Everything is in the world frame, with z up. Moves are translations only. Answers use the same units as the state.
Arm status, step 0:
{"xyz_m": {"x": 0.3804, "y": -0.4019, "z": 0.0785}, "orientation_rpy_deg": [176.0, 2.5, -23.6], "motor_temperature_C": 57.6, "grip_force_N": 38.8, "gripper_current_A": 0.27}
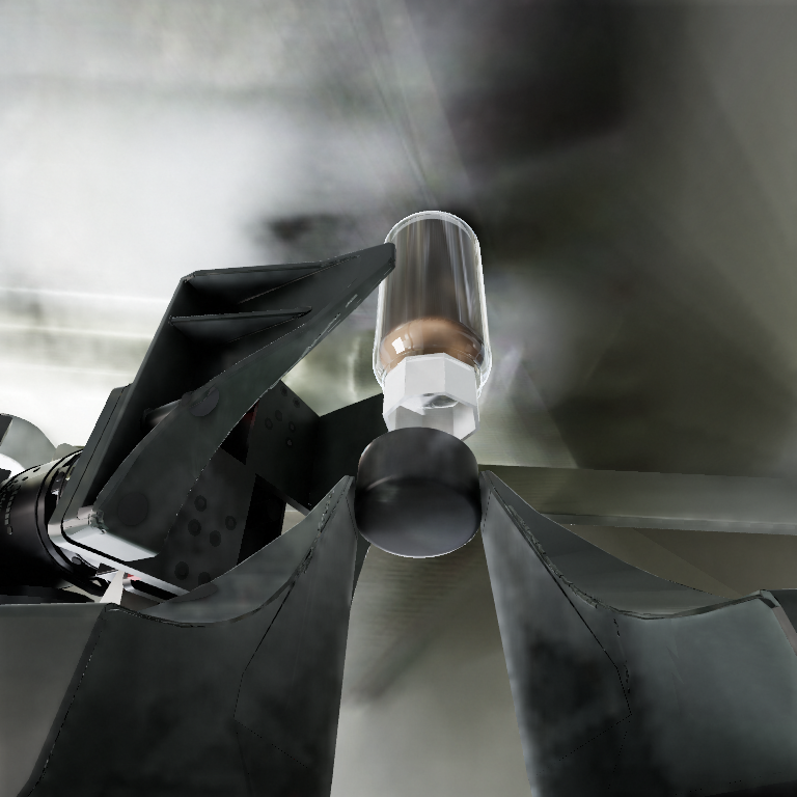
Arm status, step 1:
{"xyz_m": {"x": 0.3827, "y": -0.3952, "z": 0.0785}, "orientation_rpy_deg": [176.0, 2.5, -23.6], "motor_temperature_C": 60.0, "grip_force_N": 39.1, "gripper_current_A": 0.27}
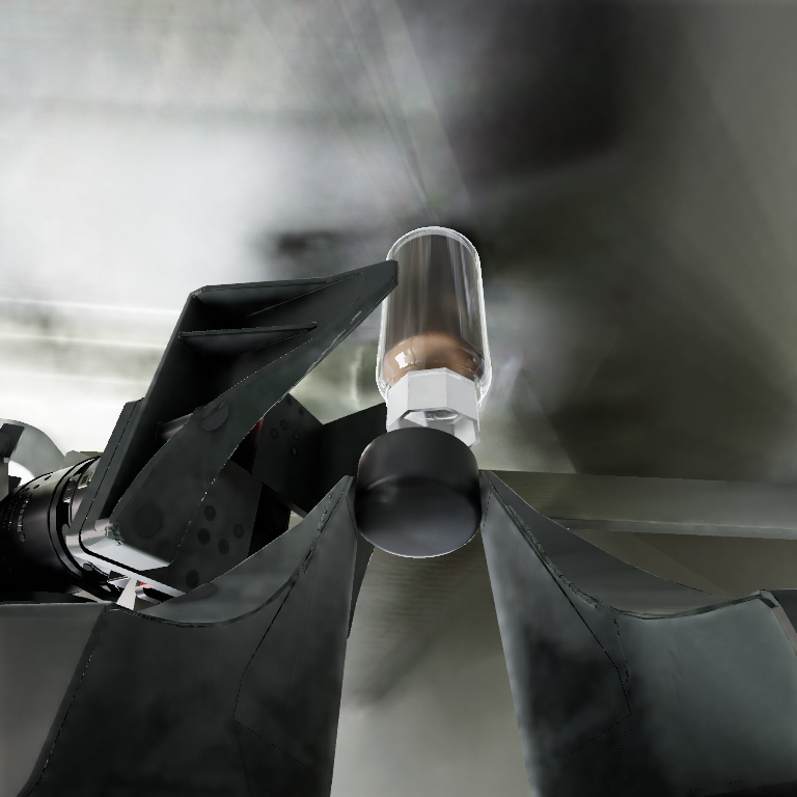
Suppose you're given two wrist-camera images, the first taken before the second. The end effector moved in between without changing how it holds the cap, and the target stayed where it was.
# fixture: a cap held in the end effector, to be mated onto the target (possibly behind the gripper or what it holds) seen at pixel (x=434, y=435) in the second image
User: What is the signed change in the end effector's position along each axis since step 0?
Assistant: {"x": 0.0023, "y": 0.0067, "z": 0.0000}
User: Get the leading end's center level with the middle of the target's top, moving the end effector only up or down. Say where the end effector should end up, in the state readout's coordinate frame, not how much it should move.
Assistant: {"x": 0.3827, "y": -0.3952, "z": 0.0651}
